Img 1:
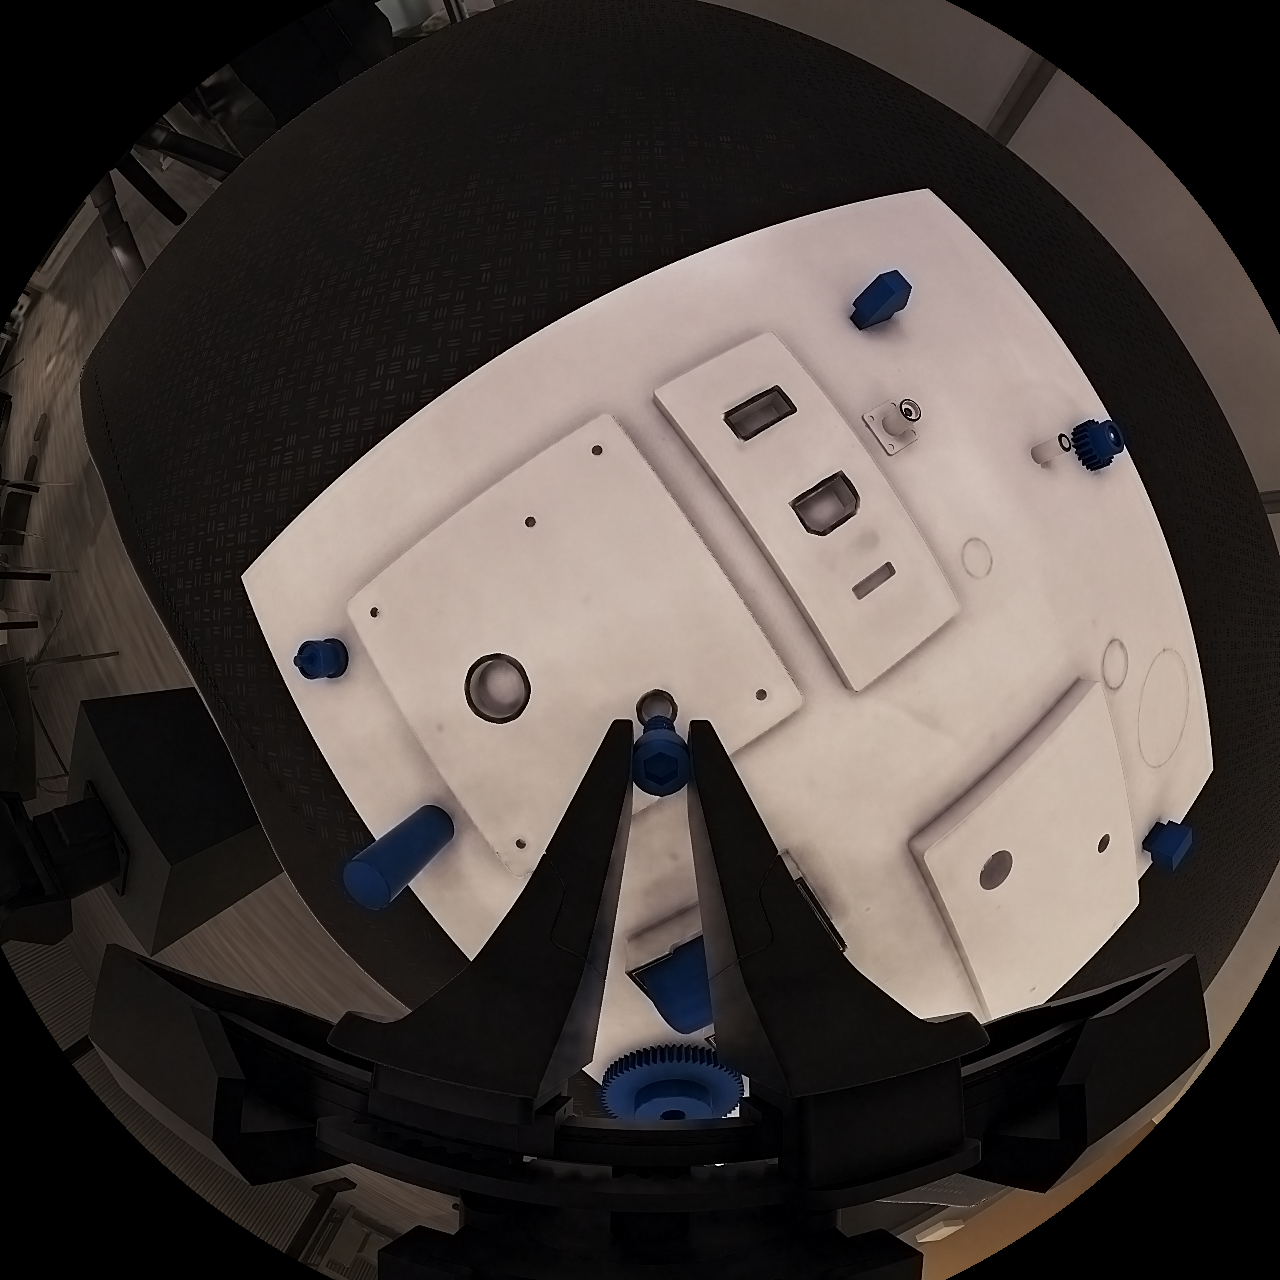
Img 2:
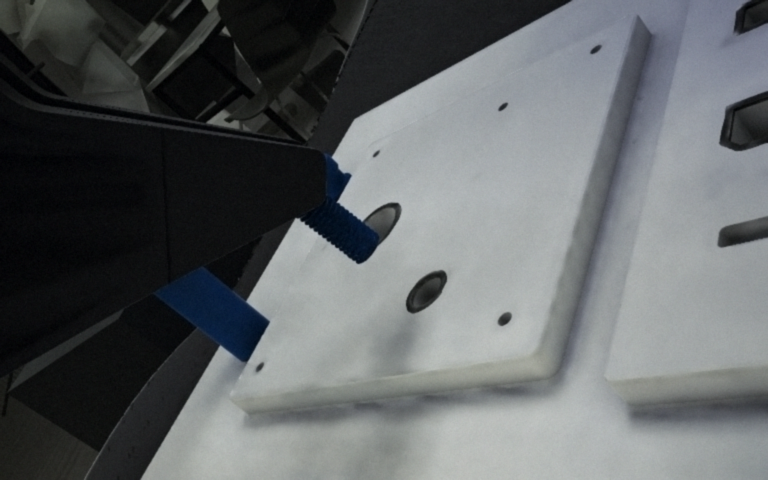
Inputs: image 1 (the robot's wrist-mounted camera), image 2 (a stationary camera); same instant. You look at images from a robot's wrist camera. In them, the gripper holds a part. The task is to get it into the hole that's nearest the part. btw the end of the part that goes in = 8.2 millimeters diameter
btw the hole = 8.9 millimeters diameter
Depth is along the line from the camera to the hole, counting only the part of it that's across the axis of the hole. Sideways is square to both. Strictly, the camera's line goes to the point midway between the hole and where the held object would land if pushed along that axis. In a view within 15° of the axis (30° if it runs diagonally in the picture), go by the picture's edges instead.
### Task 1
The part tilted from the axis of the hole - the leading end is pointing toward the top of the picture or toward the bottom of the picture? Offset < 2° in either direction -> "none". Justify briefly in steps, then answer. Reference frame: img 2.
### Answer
Leading end at (367, 248)
10 mm back along its center line: (334, 223)
If it were straight, that would be at (337, 220)
The difference has a component of 4.2 px toward the bottom of the picture
At about 4.54 px/mm, that's 4.2 / 4.54 = 0.9 mm
Its rear end leans asin(0.9 / 10) = 5° that way, so its leading end points toward the top of the picture
So: up
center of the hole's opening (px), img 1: (656, 710)
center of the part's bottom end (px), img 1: (659, 730)
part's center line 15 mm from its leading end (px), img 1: (660, 748)
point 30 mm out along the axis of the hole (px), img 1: (657, 730)
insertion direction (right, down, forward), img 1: [0.03, -0.01, 1.00]
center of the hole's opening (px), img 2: (425, 291)
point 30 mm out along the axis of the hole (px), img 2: (339, 208)
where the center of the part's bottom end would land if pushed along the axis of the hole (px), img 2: (420, 298)
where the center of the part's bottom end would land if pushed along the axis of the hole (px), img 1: (658, 717)
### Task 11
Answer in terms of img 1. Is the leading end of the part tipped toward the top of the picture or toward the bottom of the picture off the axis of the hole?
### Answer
up
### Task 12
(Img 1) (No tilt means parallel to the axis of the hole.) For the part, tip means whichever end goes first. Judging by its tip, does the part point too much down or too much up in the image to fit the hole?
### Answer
up
